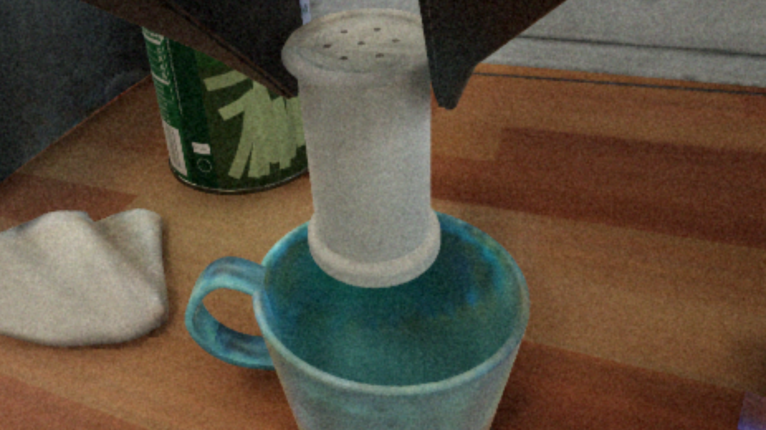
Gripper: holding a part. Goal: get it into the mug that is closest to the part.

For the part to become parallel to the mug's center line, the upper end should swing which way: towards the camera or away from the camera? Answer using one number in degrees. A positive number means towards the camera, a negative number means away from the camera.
-5
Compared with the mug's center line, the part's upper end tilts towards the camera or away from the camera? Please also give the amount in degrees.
towards, 5 degrees
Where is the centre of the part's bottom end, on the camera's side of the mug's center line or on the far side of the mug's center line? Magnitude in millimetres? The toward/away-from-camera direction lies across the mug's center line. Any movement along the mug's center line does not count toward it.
far side, 9 mm
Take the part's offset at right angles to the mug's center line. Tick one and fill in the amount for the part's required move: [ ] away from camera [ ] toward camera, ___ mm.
Toward camera, 9 mm
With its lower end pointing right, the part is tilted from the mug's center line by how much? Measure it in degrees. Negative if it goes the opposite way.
1
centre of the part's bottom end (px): (373, 241)
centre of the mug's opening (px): (385, 281)
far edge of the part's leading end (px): (372, 199)
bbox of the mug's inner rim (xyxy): [261, 207, 520, 384]
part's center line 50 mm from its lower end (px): (361, 44)
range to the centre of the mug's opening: 14.7 cm
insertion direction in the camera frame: [0.12, 0.87, 0.48]
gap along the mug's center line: 4 mm
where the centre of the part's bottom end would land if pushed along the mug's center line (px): (374, 254)
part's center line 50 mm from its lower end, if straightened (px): (365, 34)
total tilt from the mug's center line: 5 degrees
